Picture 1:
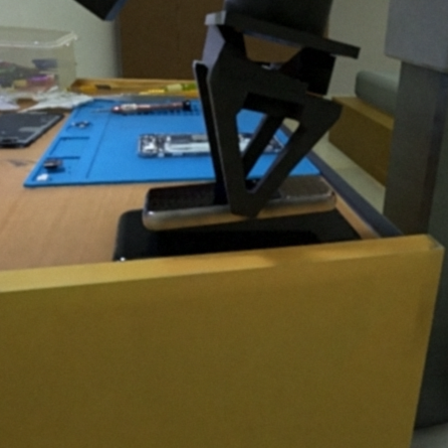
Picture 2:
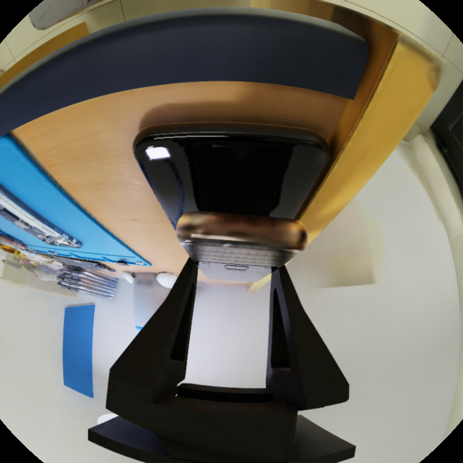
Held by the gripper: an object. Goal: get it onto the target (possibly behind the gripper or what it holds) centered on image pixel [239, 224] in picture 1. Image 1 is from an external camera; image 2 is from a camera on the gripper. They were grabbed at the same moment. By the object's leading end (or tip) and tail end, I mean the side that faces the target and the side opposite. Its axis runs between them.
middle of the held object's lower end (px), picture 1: (241, 207)
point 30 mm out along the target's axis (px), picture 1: (240, 178)
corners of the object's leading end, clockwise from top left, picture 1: (148, 204), (317, 187), (338, 211), (145, 233)
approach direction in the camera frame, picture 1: [-0.07, 0.95, 0.31]
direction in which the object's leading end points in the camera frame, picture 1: [0.00, 0.96, 0.29]
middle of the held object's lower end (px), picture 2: (236, 251)
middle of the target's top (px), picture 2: (229, 230)
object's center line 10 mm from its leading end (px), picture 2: (235, 269)
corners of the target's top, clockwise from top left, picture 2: (123, 140), (338, 146), (266, 262), (191, 259)
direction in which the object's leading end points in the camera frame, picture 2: [0.07, -0.94, 0.33]
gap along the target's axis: 12.9 mm
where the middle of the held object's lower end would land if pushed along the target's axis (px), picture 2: (237, 230)
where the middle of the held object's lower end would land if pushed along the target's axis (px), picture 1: (241, 227)
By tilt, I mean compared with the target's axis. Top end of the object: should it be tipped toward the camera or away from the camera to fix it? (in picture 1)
toward
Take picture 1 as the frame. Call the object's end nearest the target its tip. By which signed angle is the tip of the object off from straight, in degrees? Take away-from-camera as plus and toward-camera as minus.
-2°
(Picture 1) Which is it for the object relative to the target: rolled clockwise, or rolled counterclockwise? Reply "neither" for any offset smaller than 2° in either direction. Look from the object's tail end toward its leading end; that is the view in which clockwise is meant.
neither
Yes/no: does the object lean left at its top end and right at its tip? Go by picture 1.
yes
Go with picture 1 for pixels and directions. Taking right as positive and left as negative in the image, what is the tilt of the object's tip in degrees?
4°
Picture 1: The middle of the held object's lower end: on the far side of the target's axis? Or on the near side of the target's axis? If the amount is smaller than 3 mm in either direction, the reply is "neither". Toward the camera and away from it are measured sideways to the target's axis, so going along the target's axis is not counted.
near side
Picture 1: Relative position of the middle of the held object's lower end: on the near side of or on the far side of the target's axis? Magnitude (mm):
near side, 4.4 mm
